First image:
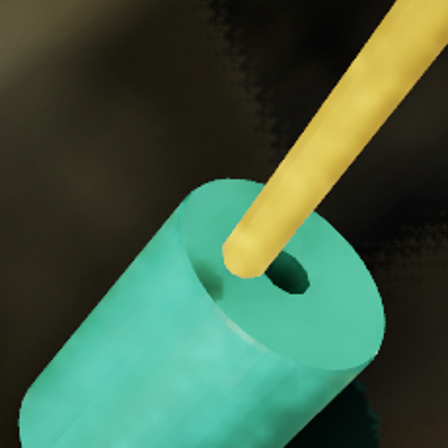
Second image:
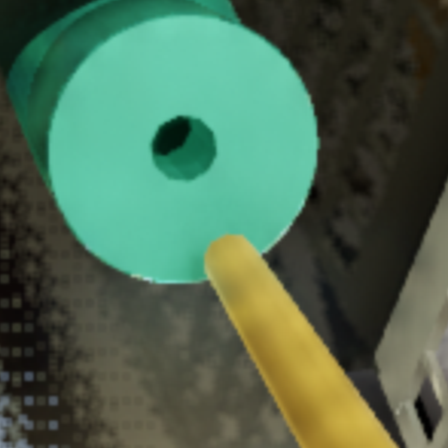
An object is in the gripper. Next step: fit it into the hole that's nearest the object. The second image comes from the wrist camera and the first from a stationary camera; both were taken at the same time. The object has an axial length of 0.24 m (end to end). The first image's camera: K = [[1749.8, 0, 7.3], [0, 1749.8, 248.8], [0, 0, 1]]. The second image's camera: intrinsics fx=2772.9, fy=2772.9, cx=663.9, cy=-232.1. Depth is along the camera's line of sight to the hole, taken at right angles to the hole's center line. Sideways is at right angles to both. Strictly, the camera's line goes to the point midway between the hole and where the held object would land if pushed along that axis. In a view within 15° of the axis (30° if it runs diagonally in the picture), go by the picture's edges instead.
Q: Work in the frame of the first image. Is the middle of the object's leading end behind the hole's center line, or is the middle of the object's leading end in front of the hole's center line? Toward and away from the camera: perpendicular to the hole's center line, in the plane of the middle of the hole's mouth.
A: in front
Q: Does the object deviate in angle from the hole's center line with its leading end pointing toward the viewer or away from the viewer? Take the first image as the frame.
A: away
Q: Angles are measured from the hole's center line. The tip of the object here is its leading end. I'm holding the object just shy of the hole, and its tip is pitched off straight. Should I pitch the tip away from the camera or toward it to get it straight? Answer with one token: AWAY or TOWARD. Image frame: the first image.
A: TOWARD
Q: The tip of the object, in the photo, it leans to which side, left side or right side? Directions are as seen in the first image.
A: right
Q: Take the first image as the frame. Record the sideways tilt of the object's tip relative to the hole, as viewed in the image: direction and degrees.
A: Right, 3°
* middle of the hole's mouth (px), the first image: [284, 271]
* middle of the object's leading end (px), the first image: [240, 263]
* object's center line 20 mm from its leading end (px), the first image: [340, 130]
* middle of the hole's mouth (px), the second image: [183, 148]
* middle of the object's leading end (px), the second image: [227, 256]
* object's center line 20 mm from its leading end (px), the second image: [270, 325]
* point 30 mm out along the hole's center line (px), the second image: [222, 187]
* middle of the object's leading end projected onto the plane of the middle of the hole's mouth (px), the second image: [223, 250]
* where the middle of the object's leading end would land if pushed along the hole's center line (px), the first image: [219, 286]
